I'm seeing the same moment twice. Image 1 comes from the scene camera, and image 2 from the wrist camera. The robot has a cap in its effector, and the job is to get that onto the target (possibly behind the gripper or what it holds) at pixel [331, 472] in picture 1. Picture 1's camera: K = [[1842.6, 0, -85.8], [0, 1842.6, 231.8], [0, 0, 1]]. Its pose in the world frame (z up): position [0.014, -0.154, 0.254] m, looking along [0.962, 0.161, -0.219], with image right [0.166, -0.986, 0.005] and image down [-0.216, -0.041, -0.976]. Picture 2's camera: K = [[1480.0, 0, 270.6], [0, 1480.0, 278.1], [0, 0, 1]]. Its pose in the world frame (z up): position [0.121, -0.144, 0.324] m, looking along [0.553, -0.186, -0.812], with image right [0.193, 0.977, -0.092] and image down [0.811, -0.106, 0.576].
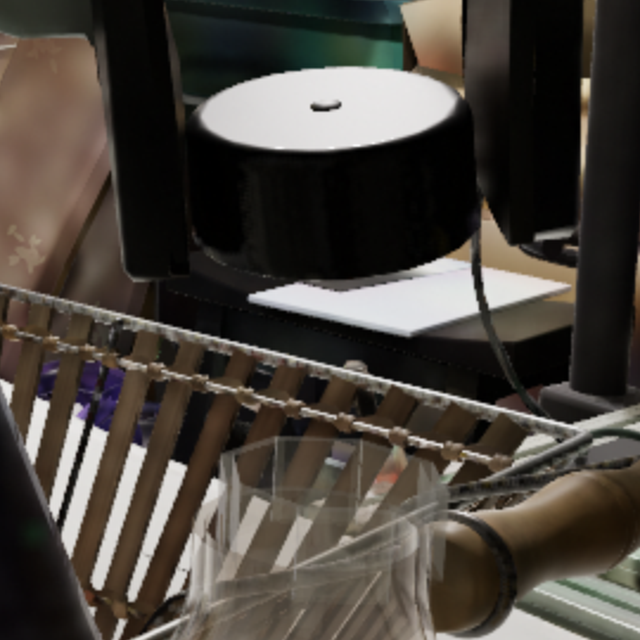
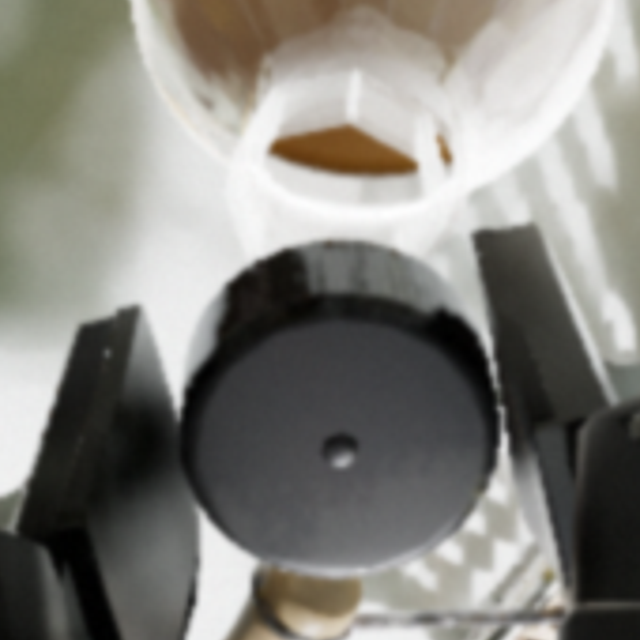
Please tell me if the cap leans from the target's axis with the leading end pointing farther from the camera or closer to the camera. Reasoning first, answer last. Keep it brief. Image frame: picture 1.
Leading end at (333, 224)
10 mm back along its center line: (329, 136)
If it were straight, that would be at (338, 131)
The difference has a component of 2.8 px closer to the camera
At about 1.55 px/mm, that's 2.8 / 1.55 = 1.8 mm
Its back end leans asin(1.8 / 10) = 10° that way, so its leading end points farther from the camera
=> farther
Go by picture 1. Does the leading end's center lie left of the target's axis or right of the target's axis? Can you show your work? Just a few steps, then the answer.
Leading end at (333, 224), target at (331, 472)
Gap along the axis ≈ 26.7 mm
Pushed straight on, it lands at (319, 463)
Its miss has a component of 12.5 px left
Scale that way ≈ 9.44 px/mm
Offset = 12.5 / 9.44 = 1.3 mm
=> left
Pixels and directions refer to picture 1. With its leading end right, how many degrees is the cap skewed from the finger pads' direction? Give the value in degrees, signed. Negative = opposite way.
-1
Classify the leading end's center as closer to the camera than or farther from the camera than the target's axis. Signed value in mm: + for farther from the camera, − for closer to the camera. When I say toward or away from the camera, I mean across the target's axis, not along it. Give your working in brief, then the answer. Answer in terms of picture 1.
Picture 1: leading end at (333, 224), target at (331, 472)
Picture 2: leading end at (336, 380), target at (335, 209)
Let g be the gap along the axis, d the offset away from picture 1's camera, and s the offset to the right in picture 1
s ≈ -1.3 mm
In picture 1 it looks 26.1 mm out along the axis: 0.94 g + 0.33 d = 26.1
In picture 2 it looks 16.5 mm out along the axis: 0.54 g + 0.83 d + 0.16 s = 16.5
Solving: g = 26.8 mm, d = 2.7 mm
=> 2.7
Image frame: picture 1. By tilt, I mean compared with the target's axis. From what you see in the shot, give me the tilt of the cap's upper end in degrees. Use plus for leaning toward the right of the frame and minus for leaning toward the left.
-5°
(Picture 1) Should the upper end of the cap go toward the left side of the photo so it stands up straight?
No
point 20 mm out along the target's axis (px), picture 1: (342, 293)
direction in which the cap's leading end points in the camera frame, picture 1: [0.12, 0.92, 0.36]
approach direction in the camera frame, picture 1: [0.00, 0.98, 0.22]
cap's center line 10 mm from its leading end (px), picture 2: (337, 432)
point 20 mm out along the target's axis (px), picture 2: (323, 317)
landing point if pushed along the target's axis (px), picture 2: (349, 229)
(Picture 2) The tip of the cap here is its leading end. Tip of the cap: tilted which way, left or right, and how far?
3° to the left
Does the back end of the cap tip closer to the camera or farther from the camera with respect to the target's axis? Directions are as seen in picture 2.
closer
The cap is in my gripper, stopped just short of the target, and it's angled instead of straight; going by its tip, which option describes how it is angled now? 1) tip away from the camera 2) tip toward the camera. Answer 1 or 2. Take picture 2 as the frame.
1
